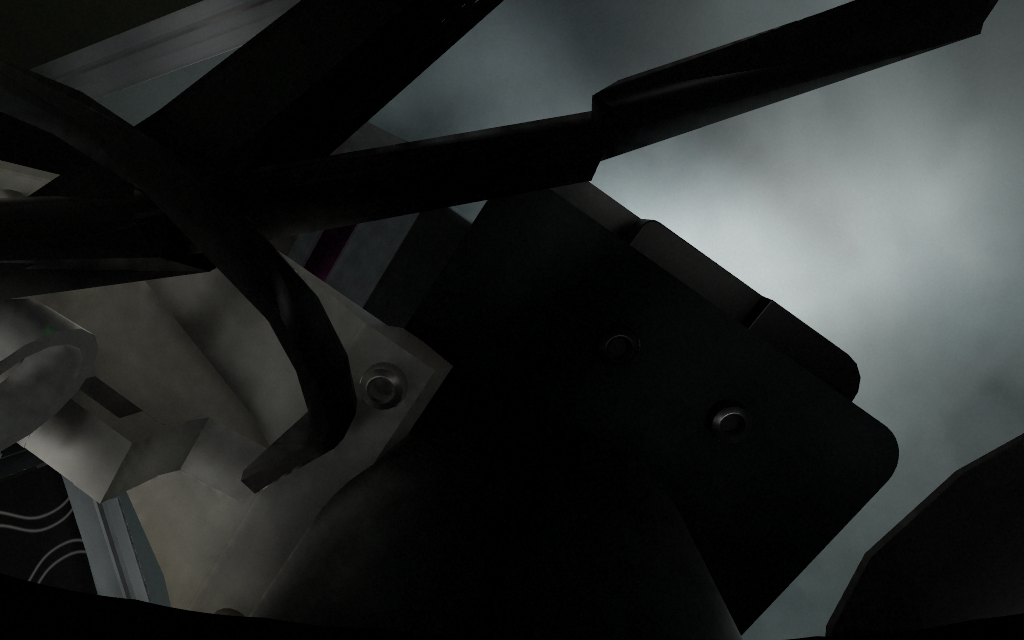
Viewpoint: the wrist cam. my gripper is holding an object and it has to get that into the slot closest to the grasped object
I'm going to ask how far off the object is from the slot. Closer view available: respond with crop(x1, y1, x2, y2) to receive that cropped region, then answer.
crop(70, 0, 510, 440)
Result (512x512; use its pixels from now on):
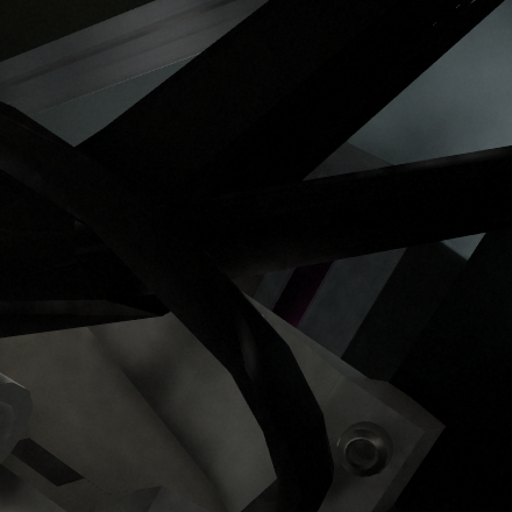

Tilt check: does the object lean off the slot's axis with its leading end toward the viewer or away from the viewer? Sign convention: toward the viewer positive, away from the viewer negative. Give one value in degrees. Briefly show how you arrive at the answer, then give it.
If it were straight, the object would be seen about 72° from end-on
It's seen about 68° from end-on
Its tail end leans 72 - 68 = 4° toward the viewer, so its leading end points away from the viewer
Answer: -4

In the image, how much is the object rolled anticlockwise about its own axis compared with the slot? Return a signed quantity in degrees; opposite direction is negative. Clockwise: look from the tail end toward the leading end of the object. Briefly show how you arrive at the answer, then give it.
Across its leading end, its midline runs from (314, 417) to (426, 232)
Matched to the slot, that would run from (315, 417) to (425, 232)
So it's rolled about 1° clockwise
Answer: -1

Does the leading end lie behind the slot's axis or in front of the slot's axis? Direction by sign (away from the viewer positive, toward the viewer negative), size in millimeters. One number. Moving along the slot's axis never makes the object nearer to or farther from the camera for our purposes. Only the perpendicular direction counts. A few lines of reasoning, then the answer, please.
Leading end at (368, 328), slot at (281, 324)
Gap along the axis ≈ 31.1 mm
Pushed straight in, it lands at (286, 269)
Its miss has a component of 30.8 px toward the viewer
Scale that way ≈ 1.46 px/mm
Offset = 30.8 / 1.46 = 21.1 mm
Answer: -21.1

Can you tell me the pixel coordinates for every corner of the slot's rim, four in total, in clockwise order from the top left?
(315, 232), (346, 237), (253, 401), (215, 413)

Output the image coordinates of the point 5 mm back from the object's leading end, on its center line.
(381, 338)

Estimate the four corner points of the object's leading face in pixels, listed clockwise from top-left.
(414, 228), (437, 236), (329, 413), (297, 422)

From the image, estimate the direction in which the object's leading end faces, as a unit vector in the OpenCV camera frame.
[-0.80, -0.58, 0.15]

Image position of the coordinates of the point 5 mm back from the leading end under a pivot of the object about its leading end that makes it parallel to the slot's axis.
(381, 338)

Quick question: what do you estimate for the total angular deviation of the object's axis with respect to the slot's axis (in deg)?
4°
